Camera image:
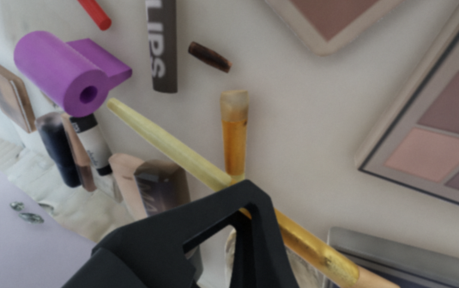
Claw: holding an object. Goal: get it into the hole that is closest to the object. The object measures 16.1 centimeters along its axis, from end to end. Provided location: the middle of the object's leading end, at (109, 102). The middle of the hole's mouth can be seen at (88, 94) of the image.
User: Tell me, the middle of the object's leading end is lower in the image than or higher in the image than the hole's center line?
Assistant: higher
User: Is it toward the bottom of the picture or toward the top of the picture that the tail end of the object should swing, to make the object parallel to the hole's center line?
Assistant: down
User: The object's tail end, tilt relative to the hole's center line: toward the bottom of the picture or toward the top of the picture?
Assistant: up
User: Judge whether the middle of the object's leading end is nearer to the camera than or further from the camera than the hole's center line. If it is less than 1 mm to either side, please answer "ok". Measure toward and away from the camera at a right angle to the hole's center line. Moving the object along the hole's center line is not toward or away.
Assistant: further
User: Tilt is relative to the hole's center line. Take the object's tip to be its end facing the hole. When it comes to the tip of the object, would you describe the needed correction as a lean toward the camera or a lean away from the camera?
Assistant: Away
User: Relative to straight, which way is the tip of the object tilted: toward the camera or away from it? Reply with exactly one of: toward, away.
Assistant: toward
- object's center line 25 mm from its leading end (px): (142, 125)
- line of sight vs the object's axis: 59.4°
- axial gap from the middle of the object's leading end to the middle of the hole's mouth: 11.2 mm
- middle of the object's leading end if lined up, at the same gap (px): (102, 105)
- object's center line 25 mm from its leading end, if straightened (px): (141, 126)
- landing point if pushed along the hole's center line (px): (96, 91)
